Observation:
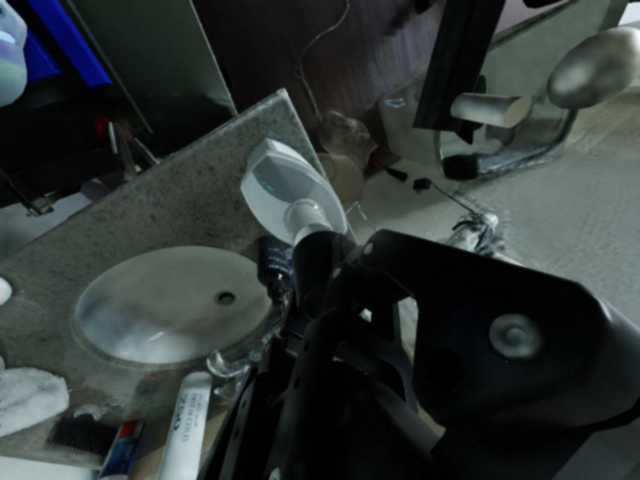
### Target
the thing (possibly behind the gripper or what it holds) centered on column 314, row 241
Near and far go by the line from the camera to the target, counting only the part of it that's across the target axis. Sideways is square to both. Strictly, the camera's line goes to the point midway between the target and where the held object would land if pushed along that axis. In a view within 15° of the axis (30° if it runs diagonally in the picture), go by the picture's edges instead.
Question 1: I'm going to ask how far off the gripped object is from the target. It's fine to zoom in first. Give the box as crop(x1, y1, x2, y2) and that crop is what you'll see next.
crop(260, 190, 390, 320)
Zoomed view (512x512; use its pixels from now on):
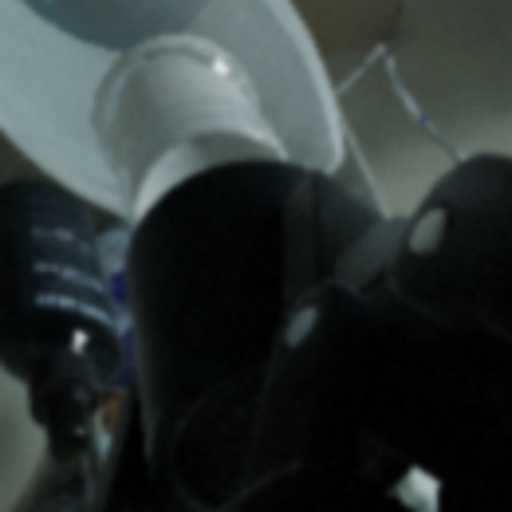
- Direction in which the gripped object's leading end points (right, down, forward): [-0.17, -0.57, 0.80]
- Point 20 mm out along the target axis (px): (238, 254)
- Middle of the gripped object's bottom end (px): (243, 258)
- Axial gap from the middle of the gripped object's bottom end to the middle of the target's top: 31.3 mm
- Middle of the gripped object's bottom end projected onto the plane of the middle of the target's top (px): (203, 174)
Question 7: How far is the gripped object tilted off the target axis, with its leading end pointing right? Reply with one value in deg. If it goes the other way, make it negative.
6
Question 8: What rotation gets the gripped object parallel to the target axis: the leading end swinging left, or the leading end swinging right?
Left
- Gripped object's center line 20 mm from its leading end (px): (266, 340)
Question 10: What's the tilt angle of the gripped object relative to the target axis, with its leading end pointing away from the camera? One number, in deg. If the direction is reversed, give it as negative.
-3
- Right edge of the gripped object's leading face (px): (356, 215)
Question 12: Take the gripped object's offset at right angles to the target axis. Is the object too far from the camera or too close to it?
Too close to the camera, by 7.2 mm.
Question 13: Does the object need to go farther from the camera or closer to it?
Farther from the camera, by 7.2 mm.
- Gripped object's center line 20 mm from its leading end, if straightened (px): (278, 330)
